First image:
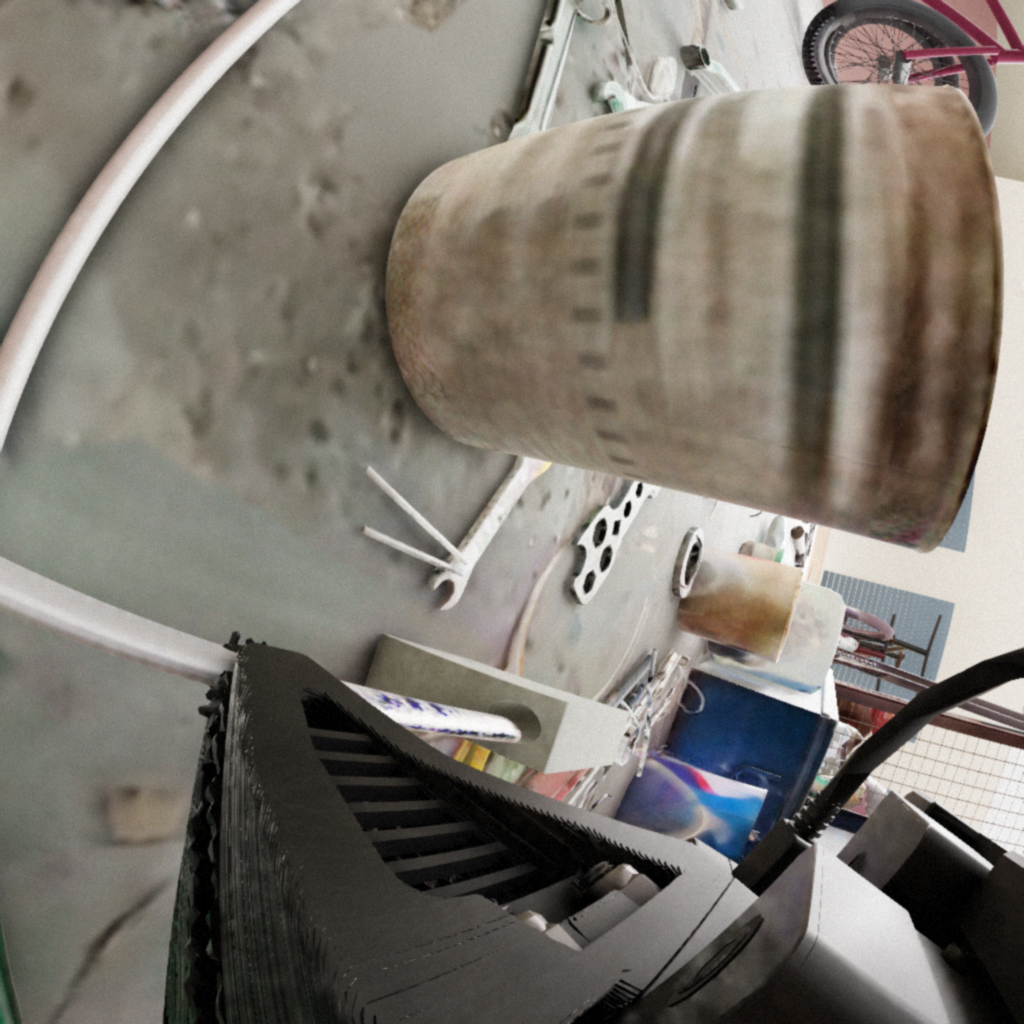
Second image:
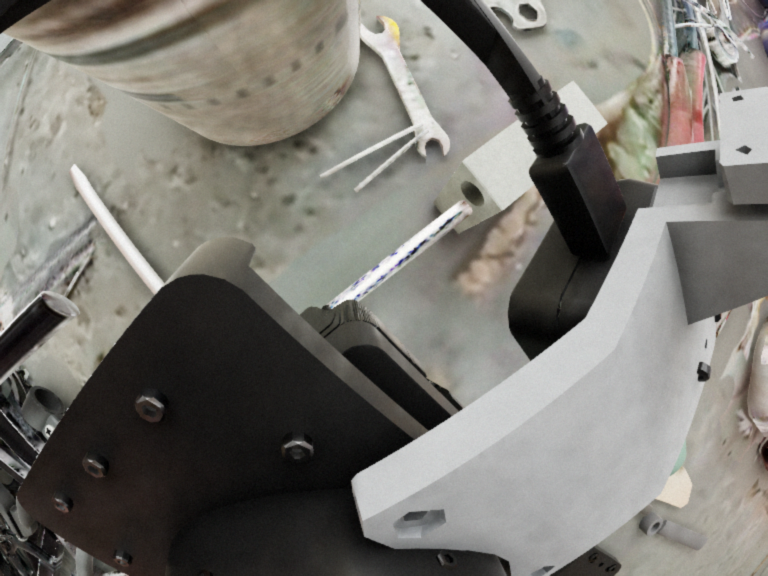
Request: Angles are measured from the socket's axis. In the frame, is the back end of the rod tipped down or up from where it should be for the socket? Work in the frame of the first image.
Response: up

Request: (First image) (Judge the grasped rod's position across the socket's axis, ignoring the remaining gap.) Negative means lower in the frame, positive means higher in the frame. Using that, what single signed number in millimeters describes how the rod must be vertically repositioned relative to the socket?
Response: +2 mm

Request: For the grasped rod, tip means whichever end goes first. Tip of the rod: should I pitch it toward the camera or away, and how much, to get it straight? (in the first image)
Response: Away, 5.4°

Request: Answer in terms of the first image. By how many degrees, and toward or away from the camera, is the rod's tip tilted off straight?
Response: 5.4 degrees, toward the camera.

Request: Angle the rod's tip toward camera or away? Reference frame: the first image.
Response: away
